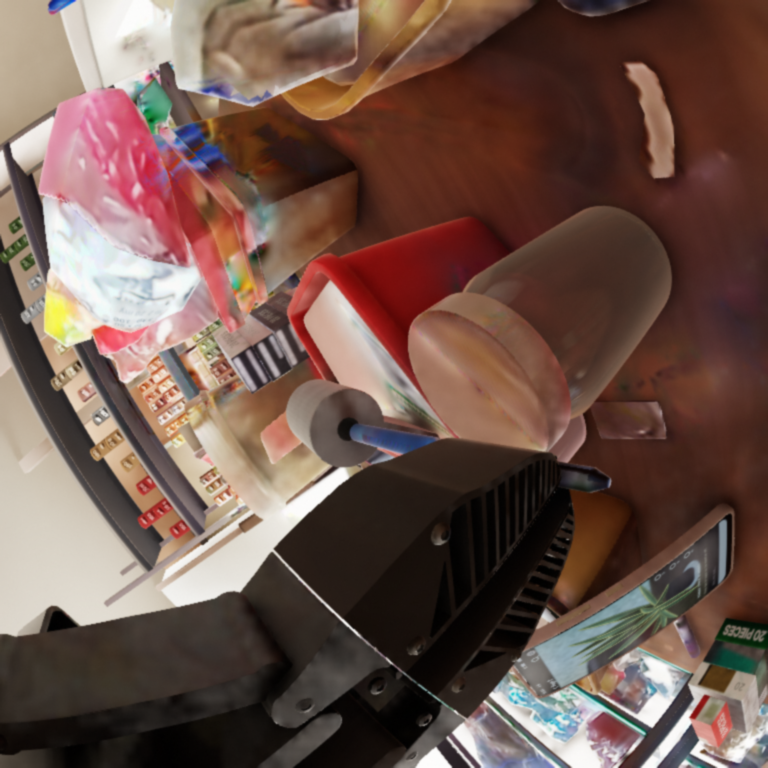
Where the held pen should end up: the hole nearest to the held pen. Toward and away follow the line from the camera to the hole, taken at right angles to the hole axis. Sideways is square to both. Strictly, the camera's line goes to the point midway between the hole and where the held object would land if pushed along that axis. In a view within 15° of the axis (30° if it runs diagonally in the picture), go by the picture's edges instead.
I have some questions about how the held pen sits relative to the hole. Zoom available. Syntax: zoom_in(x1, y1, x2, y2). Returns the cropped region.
zoom_in(300, 390, 400, 490)
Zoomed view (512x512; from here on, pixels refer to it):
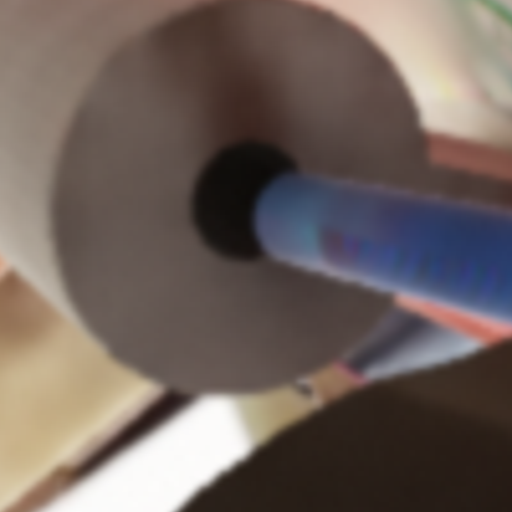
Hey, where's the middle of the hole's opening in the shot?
(248, 201)
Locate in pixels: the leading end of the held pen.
(280, 213)
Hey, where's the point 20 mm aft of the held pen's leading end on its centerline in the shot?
(406, 242)
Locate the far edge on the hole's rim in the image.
(297, 228)
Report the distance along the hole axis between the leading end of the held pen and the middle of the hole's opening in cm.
0.09 cm
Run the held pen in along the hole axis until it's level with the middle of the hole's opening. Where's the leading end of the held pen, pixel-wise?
(276, 211)
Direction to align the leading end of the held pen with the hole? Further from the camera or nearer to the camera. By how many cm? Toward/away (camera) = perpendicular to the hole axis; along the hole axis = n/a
Nearer, 0.28 cm
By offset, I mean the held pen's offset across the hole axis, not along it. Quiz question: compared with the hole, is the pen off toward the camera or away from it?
Away from it
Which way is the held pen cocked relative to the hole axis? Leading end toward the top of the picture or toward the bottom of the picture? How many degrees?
Down, 8 degrees
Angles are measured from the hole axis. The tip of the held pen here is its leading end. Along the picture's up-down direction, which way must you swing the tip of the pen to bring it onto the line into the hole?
Upward
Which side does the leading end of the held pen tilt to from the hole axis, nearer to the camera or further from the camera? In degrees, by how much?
Nearer, 4 degrees
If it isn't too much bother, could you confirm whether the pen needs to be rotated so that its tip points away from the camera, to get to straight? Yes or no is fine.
Yes
